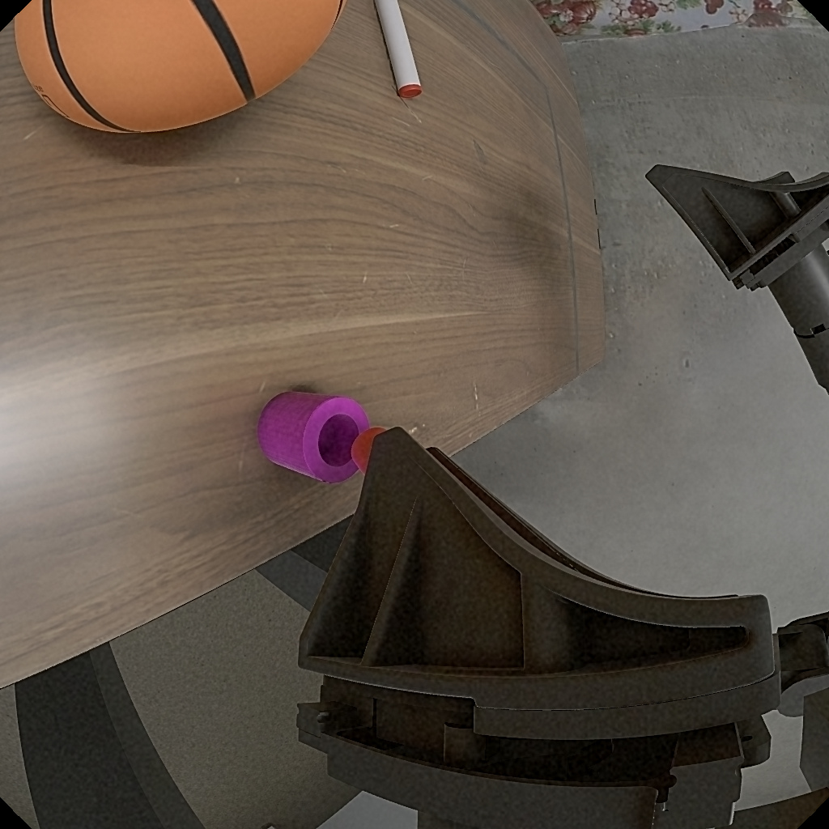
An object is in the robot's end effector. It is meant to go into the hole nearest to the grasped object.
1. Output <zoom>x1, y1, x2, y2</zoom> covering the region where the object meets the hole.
<zoom>290, 400, 430, 540</zoom>
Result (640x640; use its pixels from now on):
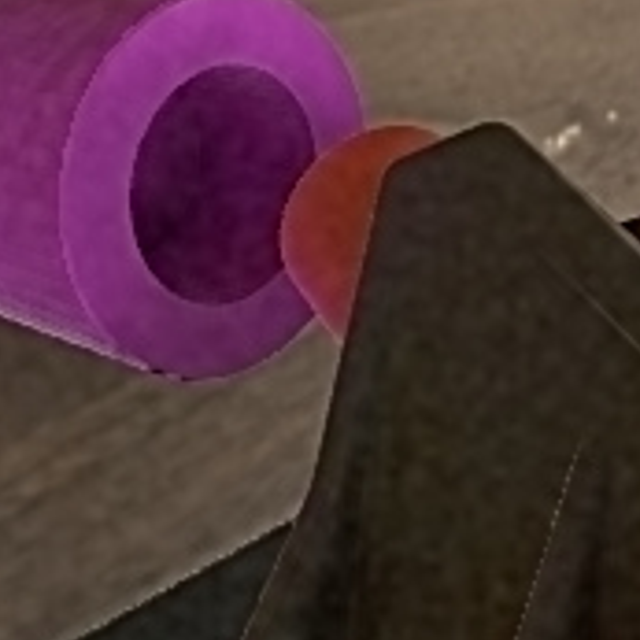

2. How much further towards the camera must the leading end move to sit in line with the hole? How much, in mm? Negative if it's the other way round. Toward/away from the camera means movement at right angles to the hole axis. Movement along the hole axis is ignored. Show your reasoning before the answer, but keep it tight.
Leading end at (375, 215), hole at (227, 185)
Gap along the axis ≈ 19.0 mm
Pushed straight in, it lands at (233, 183)
Its miss has a component of 5.9 px away from the camera
Scale that way ≈ 8.03 px/mm
Offset = 5.9 / 8.03 = 0.7 mm
=> 0.7

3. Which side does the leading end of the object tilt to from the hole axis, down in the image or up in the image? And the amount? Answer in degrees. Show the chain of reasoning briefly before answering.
Leading end at (375, 215)
10 mm back along its center line: (425, 276)
If it were straight, that would be at (461, 234)
The difference has a component of 48.7 px down in the image
At about 12.16 px/mm, that's 48.7 / 12.16 = 4.0 mm
Its tail end leans asin(4.0 / 10) = 24° that way, so its leading end points up in the image
=> Up, 24°

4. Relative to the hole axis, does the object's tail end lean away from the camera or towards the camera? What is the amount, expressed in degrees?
Towards, 12°

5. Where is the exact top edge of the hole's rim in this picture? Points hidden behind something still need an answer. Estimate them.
(254, 65)

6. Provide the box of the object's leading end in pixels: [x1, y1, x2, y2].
[277, 123, 469, 304]

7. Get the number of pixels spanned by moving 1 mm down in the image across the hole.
10.7

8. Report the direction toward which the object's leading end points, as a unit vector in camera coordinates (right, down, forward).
[-0.49, -0.44, 0.75]
